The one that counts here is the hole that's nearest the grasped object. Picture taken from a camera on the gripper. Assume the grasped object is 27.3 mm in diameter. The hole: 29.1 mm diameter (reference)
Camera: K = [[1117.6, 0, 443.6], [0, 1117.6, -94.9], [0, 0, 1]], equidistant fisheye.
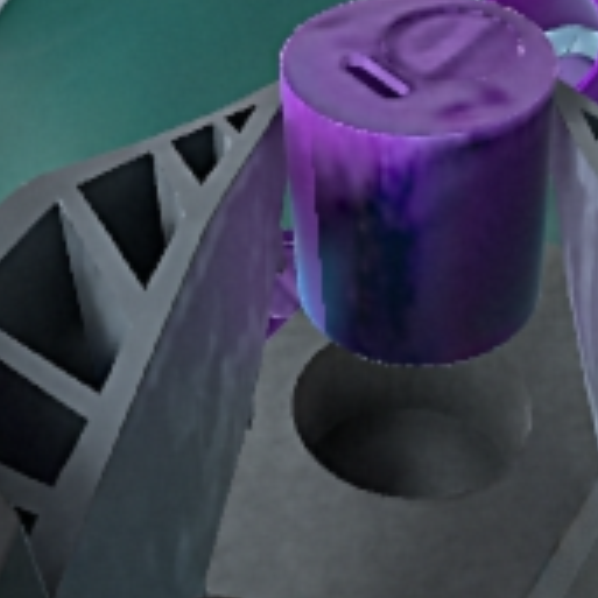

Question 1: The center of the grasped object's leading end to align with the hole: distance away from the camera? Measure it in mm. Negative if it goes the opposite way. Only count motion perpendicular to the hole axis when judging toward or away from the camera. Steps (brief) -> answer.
Leading end at (420,280), hole at (411,404)
Gap along the axis ≈ 19.0 mm
Pushed straight in, it lands at (413,390)
Its miss has a component of 14.3 px away from the camera
Scale that way ≈ 5.98 px/mm
Offset = 14.3 / 5.98 = 2.4 mm
Final answer: -2.4
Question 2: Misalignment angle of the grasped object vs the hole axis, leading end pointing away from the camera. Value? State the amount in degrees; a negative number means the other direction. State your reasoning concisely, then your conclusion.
Leading end at (420,280)
30 mm back along its center line: (418,56)
If it were straight, that would be at (434,57)
The difference has a component of 0.0 px away from the camera
At about 5.33 px/mm, that's 0.0 / 5.33 = 0.0 mm
Its rear end leans asin(0.0 / 30) = 0° that way
Final answer: 0
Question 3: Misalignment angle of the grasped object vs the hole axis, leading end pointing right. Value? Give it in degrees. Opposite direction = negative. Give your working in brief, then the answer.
Leading end at (420,280)
30 mm back along its center line: (418,56)
If it were straight, that would be at (434,57)
The difference has a component of 16.1 px left
At about 10.19 px/mm, that's 16.1 / 10.19 = 1.6 mm
Its rear end leans asin(1.6 / 30) = 3° that way, so its leading end points right
Final answer: 3
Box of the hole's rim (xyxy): [291, 321, 530, 498]
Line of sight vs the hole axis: 41°
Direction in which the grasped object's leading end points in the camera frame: [-0.01, 0.91, 0.40]
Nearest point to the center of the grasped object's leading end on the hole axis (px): (418,295)
